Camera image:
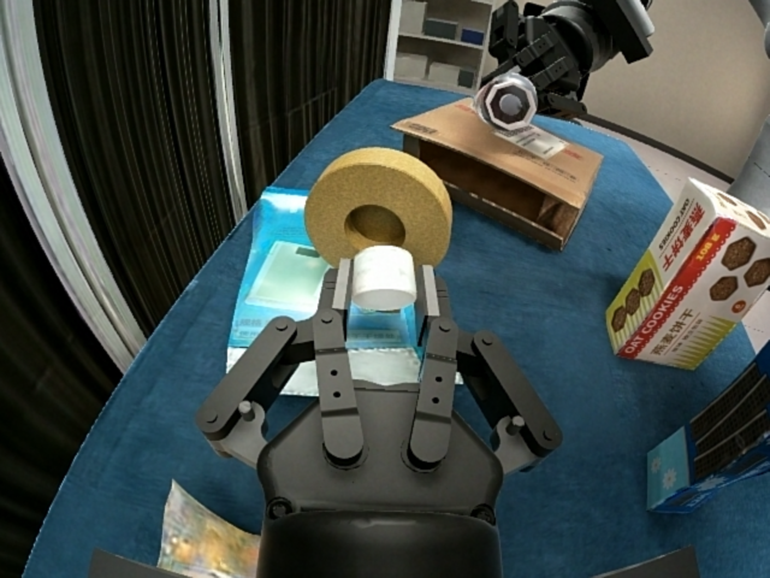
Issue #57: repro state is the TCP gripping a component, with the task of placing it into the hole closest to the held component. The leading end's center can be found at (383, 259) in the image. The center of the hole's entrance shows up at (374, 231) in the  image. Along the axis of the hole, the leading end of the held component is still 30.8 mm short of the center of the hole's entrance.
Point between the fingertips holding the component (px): (384, 282)
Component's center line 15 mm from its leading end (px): (383, 285)
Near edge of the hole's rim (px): (382, 206)
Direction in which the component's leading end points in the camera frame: [-0.02, -0.93, 0.38]
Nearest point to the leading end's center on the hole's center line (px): (362, 264)
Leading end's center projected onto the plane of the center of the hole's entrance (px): (393, 226)
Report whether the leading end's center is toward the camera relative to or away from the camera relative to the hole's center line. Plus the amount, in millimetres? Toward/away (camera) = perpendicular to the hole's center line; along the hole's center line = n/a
8.3 mm toward
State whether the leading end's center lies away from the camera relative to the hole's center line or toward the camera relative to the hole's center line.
Toward
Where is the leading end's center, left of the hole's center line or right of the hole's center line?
Right
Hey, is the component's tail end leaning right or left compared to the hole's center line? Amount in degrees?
17 degrees right
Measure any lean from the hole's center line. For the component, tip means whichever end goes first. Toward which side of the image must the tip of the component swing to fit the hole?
Right
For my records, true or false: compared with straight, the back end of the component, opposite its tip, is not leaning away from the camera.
False
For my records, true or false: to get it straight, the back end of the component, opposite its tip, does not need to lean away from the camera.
True
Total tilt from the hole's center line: 26 degrees
